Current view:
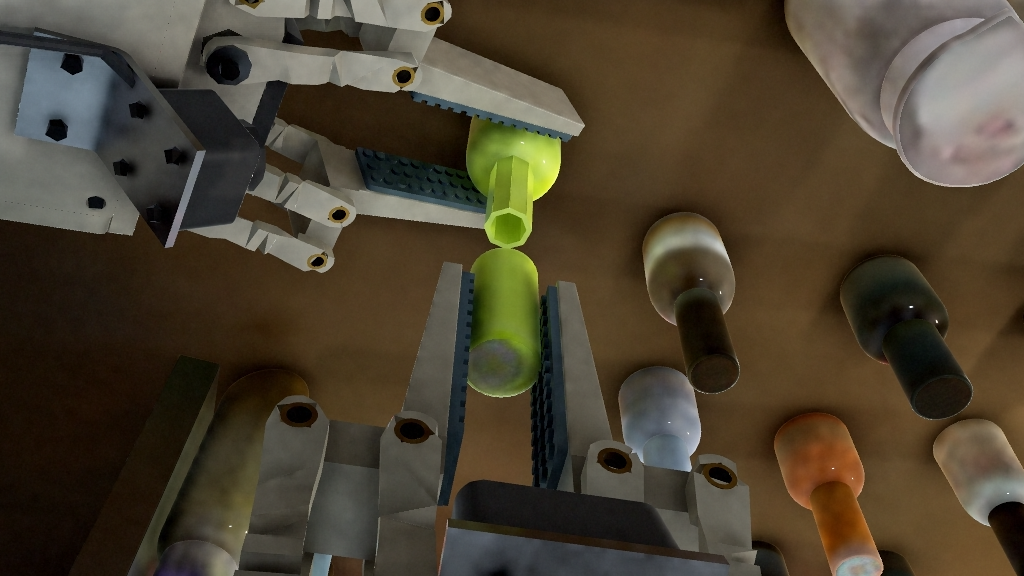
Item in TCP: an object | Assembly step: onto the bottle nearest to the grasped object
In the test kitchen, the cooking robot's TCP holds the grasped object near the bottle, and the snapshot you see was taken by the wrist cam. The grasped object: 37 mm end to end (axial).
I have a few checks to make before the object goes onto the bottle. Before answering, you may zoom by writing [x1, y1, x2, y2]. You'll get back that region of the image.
[370, 170, 620, 420]
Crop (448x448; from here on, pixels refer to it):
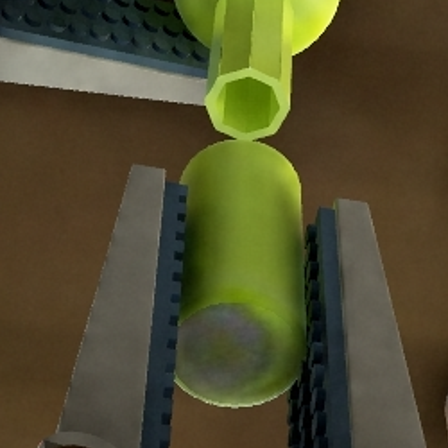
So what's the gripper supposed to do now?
Shift the object 2 mm away from the camera. Then slide it straight on.
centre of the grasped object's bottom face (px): x=239, y=189
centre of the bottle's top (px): x=247, y=105
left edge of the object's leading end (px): x=178, y=185
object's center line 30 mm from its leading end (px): x=235, y=320
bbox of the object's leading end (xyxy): [178, 136, 300, 239]
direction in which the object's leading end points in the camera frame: [0.01, -0.54, 0.84]
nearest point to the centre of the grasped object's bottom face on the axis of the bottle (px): x=241, y=200
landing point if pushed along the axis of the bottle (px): x=246, y=94
